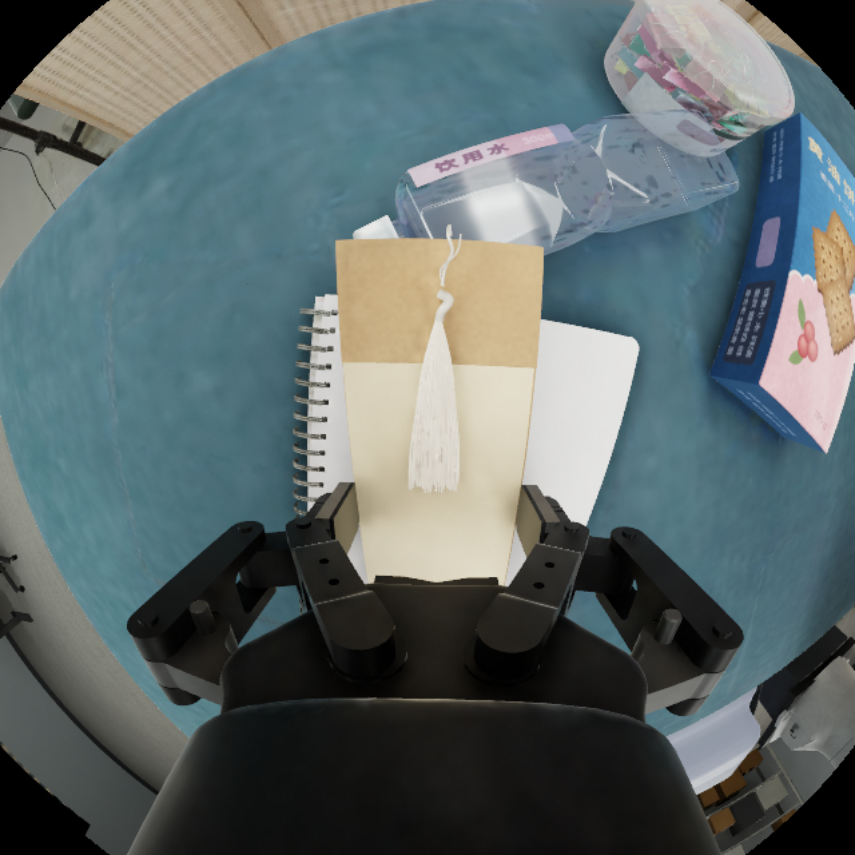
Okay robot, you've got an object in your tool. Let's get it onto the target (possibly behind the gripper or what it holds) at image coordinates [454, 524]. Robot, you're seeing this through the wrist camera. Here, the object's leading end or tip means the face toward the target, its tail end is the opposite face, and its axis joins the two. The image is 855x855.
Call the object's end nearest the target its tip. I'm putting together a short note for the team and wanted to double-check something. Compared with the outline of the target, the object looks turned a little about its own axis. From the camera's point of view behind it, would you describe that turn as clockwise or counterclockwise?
Counterclockwise
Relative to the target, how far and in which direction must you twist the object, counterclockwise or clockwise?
Twist it 8° clockwise.
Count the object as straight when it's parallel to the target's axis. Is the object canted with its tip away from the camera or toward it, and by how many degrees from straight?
Tip toward the camera, 11°
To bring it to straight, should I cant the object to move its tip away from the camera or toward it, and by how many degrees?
Tip away from the camera, 11°
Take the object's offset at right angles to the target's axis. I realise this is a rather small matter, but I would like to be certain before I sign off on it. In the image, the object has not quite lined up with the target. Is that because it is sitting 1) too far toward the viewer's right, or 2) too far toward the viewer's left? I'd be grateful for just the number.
2
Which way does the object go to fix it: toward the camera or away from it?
Away from the camera, 23.7 mm.
